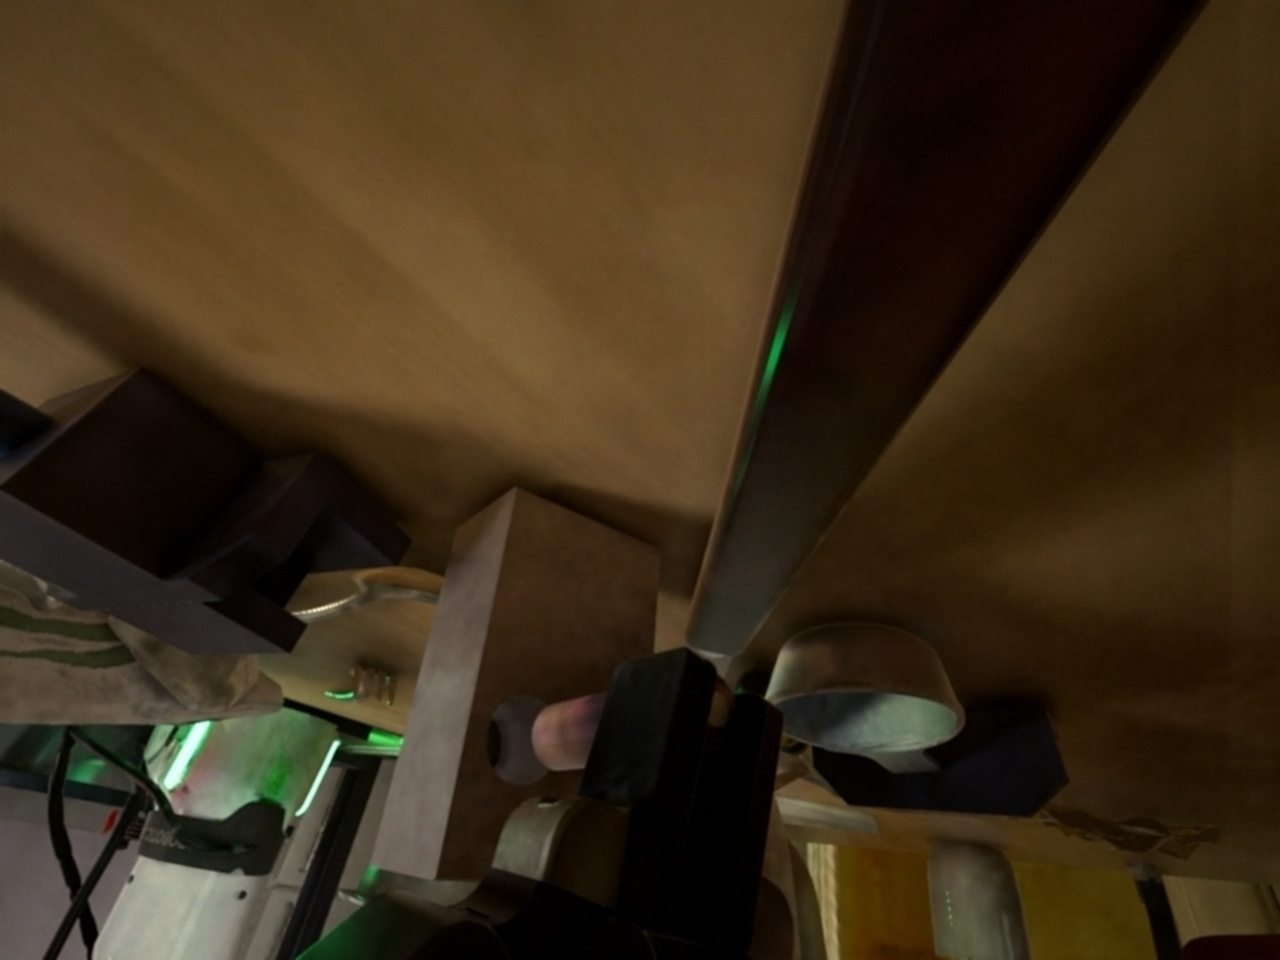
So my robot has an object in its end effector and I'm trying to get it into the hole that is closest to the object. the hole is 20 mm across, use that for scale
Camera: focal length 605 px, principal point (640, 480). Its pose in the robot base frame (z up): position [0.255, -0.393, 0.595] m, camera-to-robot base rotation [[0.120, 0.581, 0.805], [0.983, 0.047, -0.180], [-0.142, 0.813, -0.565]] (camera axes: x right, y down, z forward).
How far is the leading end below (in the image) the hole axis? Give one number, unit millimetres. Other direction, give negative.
0.5
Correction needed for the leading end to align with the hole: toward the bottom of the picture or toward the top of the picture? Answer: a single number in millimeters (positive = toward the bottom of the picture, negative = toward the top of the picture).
-0.5
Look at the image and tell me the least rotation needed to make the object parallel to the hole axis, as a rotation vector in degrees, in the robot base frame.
[1, 1, 0]
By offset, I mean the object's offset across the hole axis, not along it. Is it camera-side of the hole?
No.
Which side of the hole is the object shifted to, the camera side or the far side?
The far side, 2.2 mm.
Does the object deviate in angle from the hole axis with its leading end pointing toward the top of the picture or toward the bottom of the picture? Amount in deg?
1° down
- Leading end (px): (557, 736)
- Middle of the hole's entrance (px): (524, 738)
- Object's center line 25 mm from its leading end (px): (624, 724)
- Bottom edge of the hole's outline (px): (526, 785)
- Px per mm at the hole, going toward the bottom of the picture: 4.5
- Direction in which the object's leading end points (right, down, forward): [-0.64, 0.38, 0.67]
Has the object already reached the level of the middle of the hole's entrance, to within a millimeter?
No
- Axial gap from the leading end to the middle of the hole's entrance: 11.1 mm
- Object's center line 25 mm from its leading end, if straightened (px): (625, 727)
